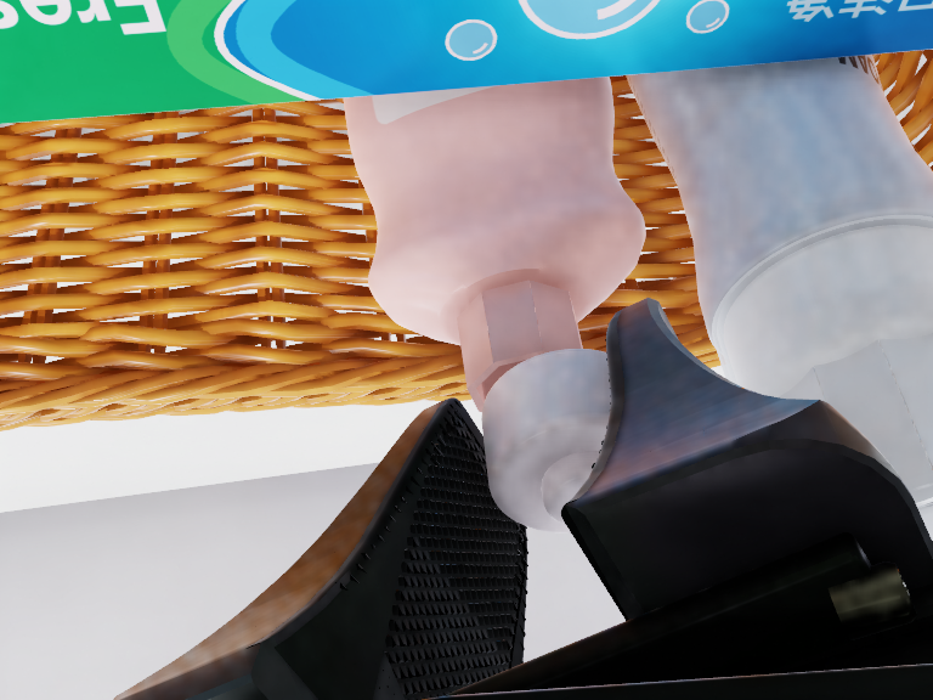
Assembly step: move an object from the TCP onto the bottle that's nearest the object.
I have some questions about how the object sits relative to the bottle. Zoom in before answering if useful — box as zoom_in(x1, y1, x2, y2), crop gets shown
zoom_in(390, 190, 720, 520)
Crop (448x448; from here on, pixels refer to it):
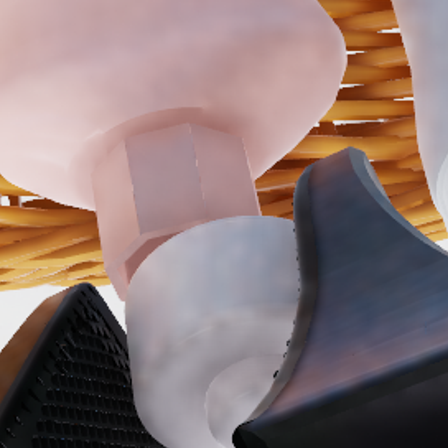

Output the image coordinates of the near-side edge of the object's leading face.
[223, 212]

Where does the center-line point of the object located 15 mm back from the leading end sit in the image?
[258, 399]

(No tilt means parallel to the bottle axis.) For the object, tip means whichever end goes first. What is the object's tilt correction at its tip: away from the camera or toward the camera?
The tip needs 13° toward the camera.

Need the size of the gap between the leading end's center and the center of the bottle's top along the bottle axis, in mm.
8.3 mm

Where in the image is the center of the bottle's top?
[188, 267]

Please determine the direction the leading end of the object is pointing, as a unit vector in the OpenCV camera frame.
[-0.07, -0.69, 0.72]

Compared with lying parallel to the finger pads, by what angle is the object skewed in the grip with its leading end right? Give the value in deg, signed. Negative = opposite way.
-1

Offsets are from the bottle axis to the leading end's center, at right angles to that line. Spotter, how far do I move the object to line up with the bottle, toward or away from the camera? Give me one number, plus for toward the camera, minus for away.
-6.3 mm

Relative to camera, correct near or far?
Far

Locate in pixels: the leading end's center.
[237, 293]

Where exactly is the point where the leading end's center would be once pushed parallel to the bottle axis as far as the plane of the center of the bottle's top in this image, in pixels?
[224, 231]
